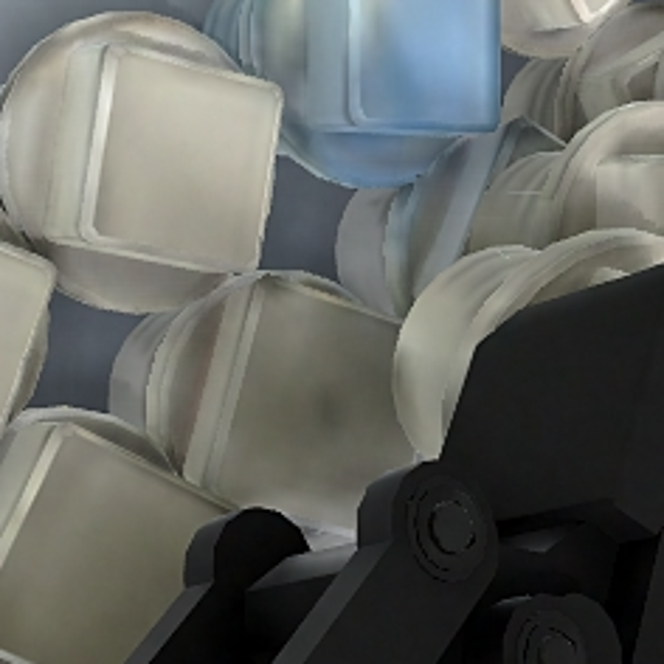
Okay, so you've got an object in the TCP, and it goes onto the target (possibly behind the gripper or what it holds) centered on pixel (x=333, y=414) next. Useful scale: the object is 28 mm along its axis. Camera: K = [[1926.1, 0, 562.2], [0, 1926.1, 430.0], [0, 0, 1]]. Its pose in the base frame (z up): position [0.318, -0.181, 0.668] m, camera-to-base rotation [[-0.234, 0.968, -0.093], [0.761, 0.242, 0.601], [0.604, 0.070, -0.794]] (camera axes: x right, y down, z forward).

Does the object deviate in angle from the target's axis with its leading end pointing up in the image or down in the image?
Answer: Up
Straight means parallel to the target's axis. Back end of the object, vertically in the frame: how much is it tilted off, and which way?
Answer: 11°, down
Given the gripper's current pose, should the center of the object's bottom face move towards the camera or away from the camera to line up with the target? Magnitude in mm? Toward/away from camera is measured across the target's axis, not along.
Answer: 1 mm towards
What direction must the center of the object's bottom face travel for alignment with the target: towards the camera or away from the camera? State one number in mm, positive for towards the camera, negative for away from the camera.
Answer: 1
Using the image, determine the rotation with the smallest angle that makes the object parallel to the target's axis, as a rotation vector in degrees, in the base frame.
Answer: [-1, -11, 0]
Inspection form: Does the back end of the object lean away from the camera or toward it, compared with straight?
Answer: The back end leans 3° toward the camera.
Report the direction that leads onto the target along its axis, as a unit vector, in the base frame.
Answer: [0.00, 0.00, -1.00]
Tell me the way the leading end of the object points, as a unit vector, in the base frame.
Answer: [-0.19, 0.02, -0.98]
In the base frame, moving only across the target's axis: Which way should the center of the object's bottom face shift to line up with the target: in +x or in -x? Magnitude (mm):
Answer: 6 mm +x
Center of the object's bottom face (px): [493, 362]
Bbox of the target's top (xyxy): [203, 268, 453, 550]
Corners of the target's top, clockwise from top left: [263, 268], [453, 333], [399, 550], [203, 501]
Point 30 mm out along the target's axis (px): [530, 438]
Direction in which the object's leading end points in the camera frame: [-0.53, -0.25, 0.81]
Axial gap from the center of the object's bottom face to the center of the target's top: 22 mm
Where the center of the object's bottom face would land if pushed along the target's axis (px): [353, 351]
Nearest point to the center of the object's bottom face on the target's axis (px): [472, 431]
